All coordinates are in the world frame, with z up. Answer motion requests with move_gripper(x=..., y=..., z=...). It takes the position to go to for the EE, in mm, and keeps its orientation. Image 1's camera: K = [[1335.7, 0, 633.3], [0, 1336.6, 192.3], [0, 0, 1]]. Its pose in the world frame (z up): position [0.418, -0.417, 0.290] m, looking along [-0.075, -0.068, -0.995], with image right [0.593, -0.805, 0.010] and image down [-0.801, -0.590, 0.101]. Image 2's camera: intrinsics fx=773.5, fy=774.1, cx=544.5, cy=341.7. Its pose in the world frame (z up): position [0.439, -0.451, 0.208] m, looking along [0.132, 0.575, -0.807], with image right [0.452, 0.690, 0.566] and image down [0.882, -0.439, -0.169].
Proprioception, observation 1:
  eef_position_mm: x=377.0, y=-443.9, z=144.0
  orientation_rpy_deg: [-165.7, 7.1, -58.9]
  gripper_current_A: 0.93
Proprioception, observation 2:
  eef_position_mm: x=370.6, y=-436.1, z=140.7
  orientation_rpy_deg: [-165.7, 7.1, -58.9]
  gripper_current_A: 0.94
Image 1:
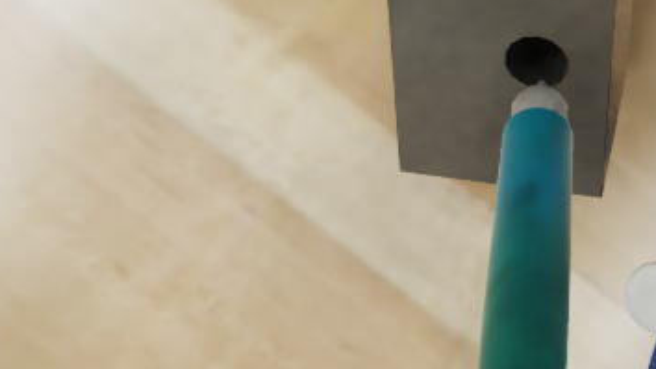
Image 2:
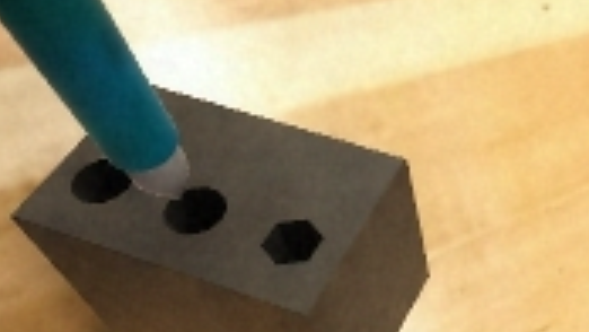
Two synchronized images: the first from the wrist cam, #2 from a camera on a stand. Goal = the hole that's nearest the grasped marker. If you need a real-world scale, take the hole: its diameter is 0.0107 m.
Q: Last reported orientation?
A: [-165.7, 7.1, -58.9]

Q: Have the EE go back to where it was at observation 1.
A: move_gripper(x=377.0, y=-443.9, z=144.0)

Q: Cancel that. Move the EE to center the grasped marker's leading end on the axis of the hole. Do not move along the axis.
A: move_gripper(x=369.6, y=-434.7, z=140.5)
